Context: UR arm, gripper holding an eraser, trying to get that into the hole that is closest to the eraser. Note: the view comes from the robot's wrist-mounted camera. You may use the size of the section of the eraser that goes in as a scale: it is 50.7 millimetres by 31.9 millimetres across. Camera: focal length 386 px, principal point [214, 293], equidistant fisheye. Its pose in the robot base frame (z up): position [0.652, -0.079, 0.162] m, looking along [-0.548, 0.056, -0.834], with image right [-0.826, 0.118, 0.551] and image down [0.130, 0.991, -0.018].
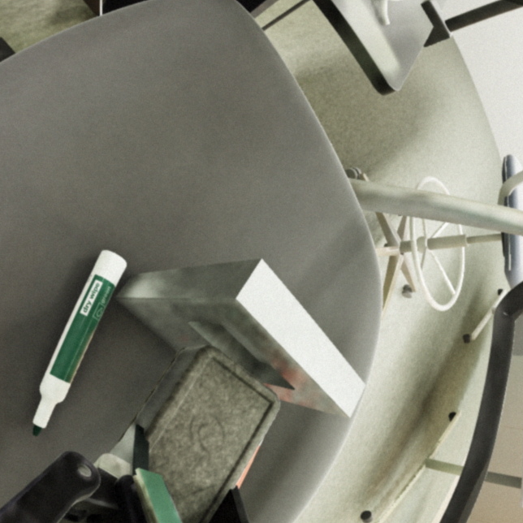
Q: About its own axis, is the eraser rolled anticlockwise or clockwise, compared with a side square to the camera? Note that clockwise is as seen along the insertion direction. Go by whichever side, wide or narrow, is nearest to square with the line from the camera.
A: clockwise

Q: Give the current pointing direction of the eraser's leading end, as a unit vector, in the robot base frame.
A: [-0.74, -0.68, -0.04]

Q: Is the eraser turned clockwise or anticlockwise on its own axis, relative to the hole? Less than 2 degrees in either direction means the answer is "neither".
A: anticlockwise

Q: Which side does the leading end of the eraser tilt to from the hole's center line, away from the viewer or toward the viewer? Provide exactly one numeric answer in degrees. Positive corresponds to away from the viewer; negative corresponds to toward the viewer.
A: 1.7

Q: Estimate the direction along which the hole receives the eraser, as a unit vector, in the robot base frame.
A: [-0.73, -0.68, 0.00]

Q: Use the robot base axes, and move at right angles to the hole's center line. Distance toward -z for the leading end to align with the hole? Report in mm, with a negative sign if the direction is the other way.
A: 1

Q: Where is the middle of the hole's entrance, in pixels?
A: [241, 356]

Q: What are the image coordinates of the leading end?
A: [233, 370]

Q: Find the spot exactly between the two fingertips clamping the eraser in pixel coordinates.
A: [174, 468]

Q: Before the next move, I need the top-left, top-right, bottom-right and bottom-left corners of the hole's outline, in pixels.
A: [185, 320], [229, 324], [297, 391], [251, 379]

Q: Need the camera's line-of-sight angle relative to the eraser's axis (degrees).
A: 75.0

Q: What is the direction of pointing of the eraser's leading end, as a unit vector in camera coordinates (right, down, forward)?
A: [0.51, -0.77, 0.39]

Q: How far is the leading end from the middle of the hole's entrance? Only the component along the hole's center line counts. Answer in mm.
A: 8 mm

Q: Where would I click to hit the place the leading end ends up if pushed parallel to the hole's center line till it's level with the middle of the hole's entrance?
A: [242, 355]

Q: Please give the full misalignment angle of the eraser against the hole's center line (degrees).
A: 2.0
